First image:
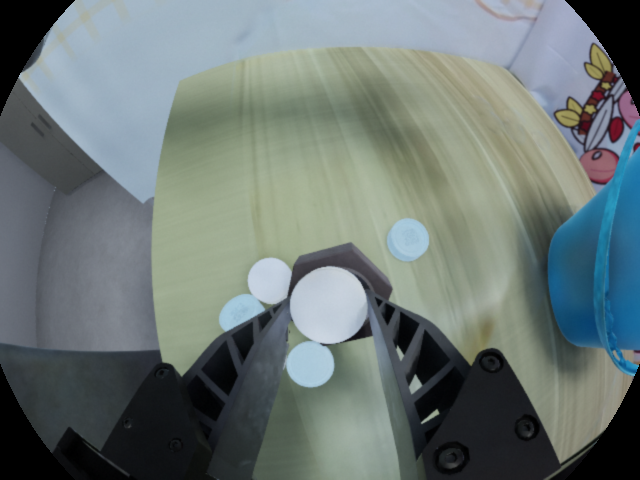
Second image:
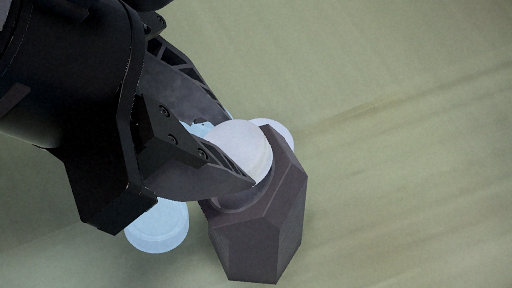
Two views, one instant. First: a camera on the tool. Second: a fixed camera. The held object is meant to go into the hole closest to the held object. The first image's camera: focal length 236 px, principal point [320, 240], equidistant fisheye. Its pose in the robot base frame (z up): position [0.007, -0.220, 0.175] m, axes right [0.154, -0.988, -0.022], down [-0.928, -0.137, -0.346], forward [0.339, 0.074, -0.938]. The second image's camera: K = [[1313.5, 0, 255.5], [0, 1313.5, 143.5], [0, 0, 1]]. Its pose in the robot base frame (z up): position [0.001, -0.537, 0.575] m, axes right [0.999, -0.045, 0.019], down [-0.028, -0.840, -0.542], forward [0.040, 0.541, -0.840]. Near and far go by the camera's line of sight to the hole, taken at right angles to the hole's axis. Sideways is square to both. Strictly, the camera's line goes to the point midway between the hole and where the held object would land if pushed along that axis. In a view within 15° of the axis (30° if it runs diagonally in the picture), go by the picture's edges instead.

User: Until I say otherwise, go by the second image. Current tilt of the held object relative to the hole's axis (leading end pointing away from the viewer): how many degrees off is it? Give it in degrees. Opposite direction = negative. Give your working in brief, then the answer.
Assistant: Leading end at [238, 162]
10 mm back along its center line: [232, 150]
If it were straight, that would be at [226, 153]
The difference has a component of 1.9 px toward the viewer
At about 1.6 px/mm, that's 1.9 / 1.6 = 1.2 mm
Its back end leans asin(1.2 / 10) = 7° that way, so its leading end points away from the viewer
Answer: 7
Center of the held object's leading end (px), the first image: [330, 301]
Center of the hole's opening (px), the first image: [336, 303]
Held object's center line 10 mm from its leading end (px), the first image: [328, 307]
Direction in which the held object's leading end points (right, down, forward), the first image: [0.12, 0.04, 0.99]
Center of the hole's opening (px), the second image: [239, 175]
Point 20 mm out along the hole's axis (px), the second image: [215, 156]
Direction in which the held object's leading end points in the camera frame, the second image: [0.30, 0.55, 0.78]
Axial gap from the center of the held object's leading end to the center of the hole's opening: 5.0 mm
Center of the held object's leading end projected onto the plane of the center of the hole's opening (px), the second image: [244, 167]
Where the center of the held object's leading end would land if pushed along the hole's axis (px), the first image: [330, 297]
